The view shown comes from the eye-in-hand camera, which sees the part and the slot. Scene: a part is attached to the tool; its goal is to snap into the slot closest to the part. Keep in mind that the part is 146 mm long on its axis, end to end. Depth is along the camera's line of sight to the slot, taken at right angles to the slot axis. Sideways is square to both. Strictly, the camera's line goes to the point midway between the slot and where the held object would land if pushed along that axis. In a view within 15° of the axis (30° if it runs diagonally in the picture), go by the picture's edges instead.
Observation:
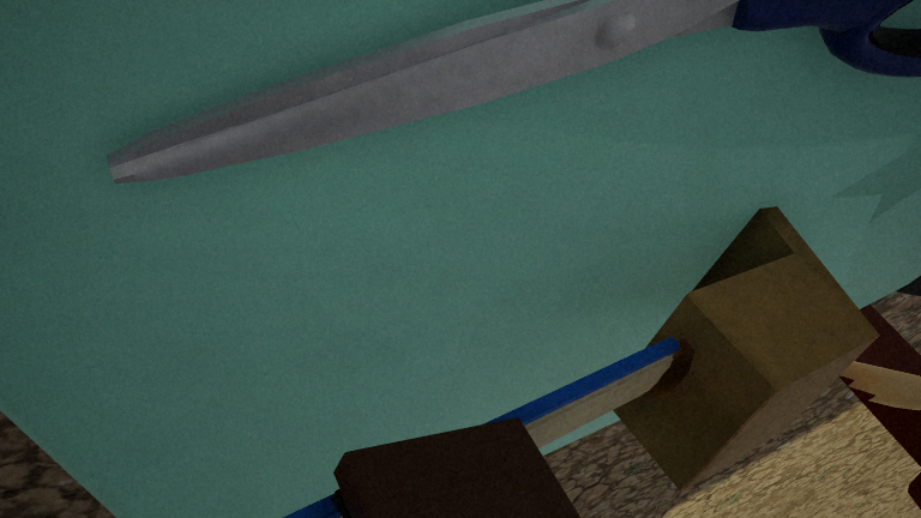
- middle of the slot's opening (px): [668, 369]
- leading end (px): [662, 361]
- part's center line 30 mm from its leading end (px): [552, 415]
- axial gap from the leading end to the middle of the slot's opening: 0.8 mm
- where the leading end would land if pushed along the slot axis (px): [664, 360]
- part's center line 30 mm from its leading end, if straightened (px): [549, 411]

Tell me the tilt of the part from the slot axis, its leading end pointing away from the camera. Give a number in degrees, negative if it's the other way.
0

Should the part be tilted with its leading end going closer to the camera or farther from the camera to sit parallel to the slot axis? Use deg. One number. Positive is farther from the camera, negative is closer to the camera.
0

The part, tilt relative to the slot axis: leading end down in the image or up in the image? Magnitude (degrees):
up, 1°
